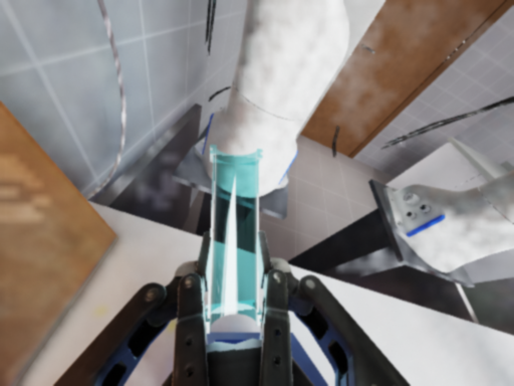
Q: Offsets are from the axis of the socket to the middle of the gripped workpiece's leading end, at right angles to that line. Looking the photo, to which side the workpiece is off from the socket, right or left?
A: Left
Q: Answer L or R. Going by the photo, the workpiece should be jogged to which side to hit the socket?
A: R
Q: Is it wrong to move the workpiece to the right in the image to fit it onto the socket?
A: No
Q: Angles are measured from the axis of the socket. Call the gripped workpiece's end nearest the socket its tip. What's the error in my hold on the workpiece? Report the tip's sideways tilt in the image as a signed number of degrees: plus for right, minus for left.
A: 11°
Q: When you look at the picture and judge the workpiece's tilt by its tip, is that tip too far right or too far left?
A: The tip is too far right.
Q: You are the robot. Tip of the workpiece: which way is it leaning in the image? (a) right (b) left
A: a
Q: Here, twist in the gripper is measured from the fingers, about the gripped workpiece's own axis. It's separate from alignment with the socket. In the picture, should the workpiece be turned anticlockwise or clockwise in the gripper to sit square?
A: clockwise
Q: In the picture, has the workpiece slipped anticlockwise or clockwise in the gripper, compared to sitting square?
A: anticlockwise
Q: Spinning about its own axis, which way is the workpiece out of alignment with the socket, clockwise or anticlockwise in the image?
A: It's out clockwise.
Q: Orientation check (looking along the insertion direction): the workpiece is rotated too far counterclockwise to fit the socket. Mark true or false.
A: False
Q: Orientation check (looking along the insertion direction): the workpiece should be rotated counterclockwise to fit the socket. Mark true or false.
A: True
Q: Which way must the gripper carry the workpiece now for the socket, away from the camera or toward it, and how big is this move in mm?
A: Toward the camera, 2.4 mm.
